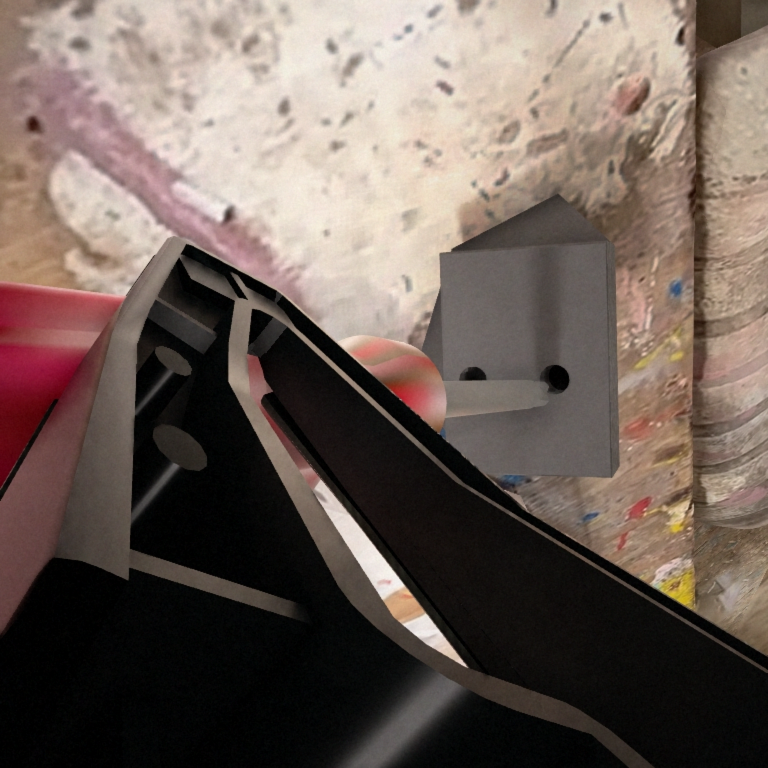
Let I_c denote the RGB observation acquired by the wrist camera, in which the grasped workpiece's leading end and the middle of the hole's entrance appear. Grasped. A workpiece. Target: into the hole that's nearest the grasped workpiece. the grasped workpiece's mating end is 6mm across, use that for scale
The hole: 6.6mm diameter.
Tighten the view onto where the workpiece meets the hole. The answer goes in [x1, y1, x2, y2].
[480, 340, 590, 450]
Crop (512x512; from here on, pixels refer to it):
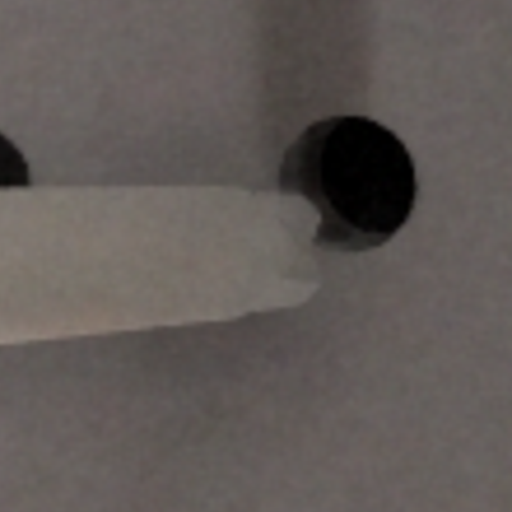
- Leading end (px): [292, 248]
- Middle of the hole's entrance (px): [346, 184]
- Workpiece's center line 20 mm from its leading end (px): [154, 256]
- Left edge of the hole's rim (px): [277, 182]
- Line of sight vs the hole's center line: 11°
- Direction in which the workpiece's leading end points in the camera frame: [0.46, -0.01, 0.89]
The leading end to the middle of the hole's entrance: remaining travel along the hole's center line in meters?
Can't tell exactly from nearly end-on: probably 0.000 to 0.015 m. A look from the side would help.
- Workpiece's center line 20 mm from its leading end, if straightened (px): [201, 289]
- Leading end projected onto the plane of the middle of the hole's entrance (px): [303, 243]
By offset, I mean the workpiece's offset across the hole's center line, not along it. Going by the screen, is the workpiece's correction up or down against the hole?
The correction is up on the screen.
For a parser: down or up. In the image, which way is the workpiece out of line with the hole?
down
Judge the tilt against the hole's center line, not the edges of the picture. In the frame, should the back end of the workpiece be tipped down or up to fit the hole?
down
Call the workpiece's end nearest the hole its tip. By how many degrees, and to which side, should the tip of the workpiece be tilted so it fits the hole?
6° to the left
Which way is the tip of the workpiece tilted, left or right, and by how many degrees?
Right, 6 degrees
